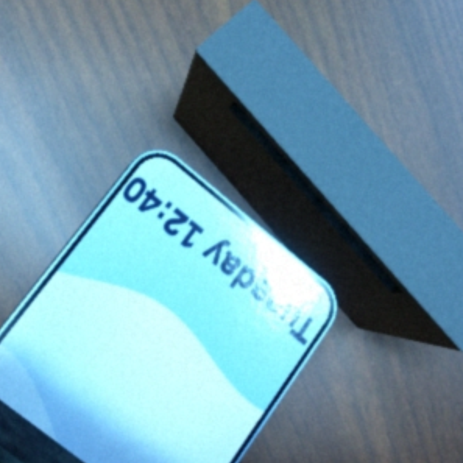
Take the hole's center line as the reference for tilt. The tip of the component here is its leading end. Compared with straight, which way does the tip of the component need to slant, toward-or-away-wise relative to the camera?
Toward the camera
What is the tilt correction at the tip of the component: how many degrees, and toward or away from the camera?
7.0° toward the camera
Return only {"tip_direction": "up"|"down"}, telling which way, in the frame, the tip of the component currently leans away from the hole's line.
{"tip_direction": "up"}
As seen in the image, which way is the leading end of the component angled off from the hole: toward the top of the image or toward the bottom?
top
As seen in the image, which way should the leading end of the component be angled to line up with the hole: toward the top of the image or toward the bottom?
bottom
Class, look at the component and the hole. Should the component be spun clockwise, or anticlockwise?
anticlockwise
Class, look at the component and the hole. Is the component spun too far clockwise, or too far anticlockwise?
clockwise
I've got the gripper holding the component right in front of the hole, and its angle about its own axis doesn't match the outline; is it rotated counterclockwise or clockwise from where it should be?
It's rotated 7.7° clockwise from where it should be.
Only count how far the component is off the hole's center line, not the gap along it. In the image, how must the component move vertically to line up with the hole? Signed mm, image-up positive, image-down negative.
-7.7 mm
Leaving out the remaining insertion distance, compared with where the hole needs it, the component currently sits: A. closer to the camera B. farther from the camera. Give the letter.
A
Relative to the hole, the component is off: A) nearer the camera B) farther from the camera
A
